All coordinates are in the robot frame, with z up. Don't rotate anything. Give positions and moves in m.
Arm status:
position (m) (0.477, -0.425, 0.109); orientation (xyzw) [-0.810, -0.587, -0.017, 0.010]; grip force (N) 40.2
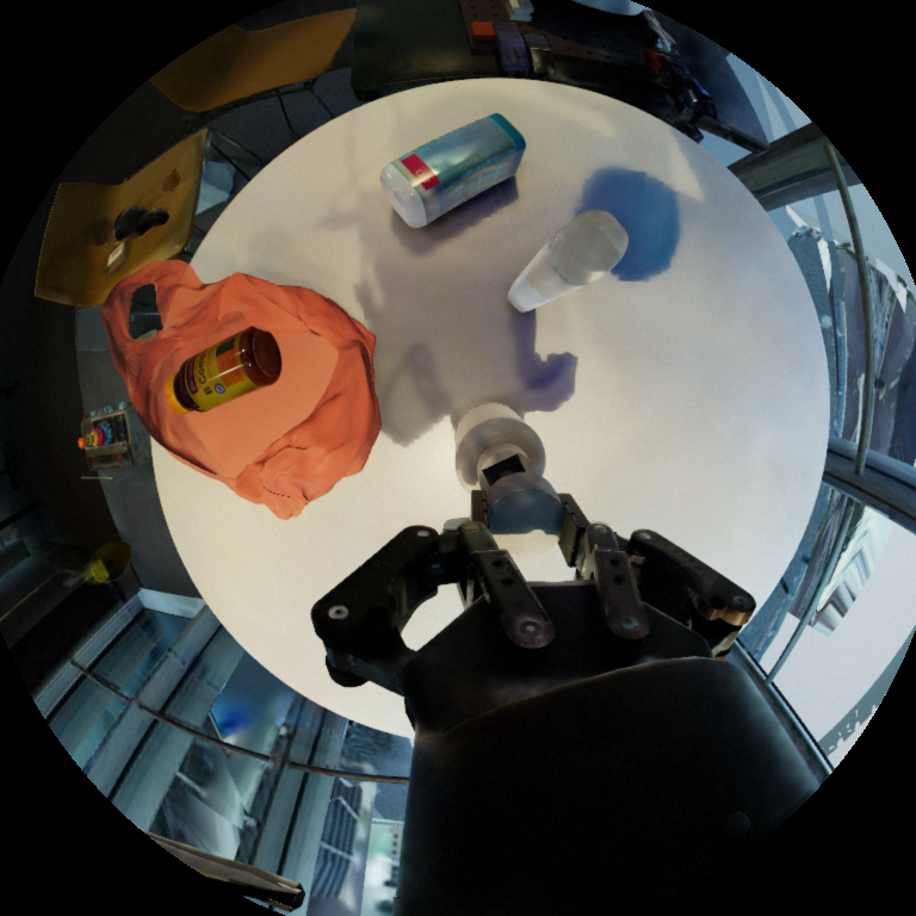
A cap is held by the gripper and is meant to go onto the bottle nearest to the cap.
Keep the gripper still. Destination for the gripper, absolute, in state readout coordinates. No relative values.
(0.477, -0.425, 0.109)
